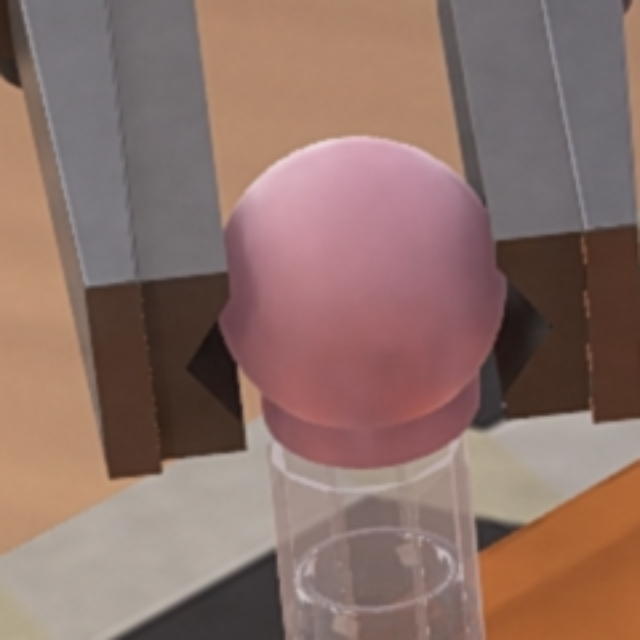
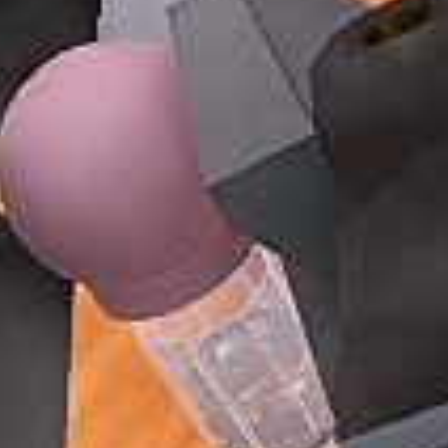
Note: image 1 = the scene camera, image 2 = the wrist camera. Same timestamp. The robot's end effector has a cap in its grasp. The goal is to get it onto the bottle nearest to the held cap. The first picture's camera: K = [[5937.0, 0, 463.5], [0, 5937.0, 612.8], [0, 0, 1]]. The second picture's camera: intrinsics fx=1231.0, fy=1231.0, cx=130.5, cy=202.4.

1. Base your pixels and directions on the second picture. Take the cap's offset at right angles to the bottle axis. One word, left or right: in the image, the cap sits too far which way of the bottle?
left

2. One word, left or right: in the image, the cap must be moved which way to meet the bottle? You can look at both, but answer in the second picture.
right

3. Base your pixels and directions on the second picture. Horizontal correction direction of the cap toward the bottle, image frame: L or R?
R

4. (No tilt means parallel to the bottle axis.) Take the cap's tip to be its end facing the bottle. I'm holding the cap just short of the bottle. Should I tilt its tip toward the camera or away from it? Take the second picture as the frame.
Away from the camera.

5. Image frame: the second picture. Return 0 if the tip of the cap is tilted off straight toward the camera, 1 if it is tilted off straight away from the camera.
0

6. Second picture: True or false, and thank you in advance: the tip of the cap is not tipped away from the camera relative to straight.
True
